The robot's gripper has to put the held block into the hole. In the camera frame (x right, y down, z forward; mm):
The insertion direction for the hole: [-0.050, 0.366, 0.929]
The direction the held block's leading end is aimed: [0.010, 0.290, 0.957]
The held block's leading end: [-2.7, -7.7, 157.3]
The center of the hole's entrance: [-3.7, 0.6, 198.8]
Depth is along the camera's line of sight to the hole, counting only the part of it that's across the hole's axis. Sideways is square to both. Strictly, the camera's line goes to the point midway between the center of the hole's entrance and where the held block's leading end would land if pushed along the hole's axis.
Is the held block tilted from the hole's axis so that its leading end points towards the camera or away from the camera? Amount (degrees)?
5° away
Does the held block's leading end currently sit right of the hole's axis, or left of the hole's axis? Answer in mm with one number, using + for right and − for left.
-0.5
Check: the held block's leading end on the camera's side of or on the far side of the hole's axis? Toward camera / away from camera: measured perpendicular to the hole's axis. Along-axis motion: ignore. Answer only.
camera's side
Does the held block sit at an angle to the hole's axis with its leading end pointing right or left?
right
